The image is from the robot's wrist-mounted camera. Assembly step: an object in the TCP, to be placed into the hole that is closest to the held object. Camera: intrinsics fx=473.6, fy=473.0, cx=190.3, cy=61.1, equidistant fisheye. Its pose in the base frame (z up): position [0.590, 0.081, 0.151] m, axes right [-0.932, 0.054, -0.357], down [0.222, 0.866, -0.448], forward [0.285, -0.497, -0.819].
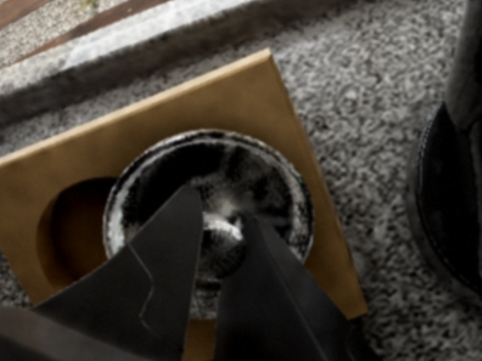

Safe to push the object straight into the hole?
No. Tilt the object's back end 9 degrees to the left and 4 degrees away from the viewer, pivoting on its leading end. Move the object 16 mm to the left and 23 mm away from the viewer. Then push it straight in.
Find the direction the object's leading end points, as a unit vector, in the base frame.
[0.30, -0.59, -0.75]
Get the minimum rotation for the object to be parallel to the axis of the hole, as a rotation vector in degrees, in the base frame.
[1, 8, -6]
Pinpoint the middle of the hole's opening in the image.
(120, 261)
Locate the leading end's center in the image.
(207, 219)
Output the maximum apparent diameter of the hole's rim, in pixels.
184 px
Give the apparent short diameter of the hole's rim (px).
146 px
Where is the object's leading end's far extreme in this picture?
(177, 294)
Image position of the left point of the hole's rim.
(37, 225)
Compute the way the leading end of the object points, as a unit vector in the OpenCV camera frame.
[-0.04, -0.10, 0.99]
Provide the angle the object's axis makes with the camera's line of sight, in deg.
26 degrees
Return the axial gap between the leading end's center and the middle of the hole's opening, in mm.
5 mm
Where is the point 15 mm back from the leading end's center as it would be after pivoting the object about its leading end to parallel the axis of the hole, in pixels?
(200, 252)
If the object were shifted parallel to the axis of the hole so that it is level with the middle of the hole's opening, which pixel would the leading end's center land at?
(209, 210)
